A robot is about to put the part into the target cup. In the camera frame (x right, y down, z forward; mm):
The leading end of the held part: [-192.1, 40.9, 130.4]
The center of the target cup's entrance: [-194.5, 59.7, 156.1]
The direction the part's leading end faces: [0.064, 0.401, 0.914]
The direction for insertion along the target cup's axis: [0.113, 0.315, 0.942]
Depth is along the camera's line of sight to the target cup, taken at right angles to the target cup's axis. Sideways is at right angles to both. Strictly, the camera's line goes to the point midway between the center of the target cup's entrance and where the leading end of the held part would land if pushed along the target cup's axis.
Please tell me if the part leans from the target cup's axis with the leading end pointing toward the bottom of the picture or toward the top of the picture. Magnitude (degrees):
5° down

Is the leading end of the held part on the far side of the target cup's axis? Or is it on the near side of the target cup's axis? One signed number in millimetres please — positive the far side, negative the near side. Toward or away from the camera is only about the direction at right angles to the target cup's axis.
-5.8

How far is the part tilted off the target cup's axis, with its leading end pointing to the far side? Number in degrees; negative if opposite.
3

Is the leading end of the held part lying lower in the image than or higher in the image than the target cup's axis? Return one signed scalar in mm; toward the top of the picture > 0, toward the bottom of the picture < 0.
9.7
